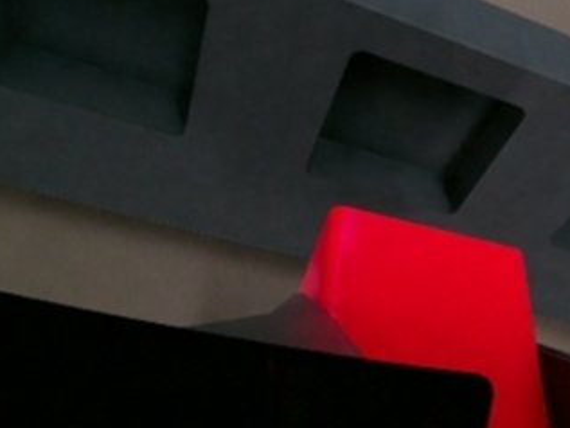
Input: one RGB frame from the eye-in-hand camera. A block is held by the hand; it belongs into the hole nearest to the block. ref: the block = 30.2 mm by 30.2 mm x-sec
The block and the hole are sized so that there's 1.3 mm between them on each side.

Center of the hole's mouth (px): (410, 143)
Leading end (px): (400, 288)
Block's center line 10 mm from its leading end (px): (399, 340)
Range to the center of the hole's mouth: 12.5 cm
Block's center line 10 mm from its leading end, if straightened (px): (397, 343)
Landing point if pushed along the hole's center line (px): (407, 150)
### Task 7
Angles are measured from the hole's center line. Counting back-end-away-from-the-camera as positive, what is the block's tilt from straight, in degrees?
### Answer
-6 degrees
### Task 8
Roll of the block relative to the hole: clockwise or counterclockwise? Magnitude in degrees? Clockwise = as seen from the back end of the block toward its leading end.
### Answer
Counterclockwise, 2 degrees
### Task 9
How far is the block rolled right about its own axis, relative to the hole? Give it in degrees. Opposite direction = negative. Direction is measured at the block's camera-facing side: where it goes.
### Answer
-2
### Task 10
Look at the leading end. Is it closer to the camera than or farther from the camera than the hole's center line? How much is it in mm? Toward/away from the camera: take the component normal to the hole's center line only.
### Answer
Farther, 1.8 mm
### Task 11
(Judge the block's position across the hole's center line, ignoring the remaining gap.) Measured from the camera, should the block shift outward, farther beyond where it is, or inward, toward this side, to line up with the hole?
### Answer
Inward
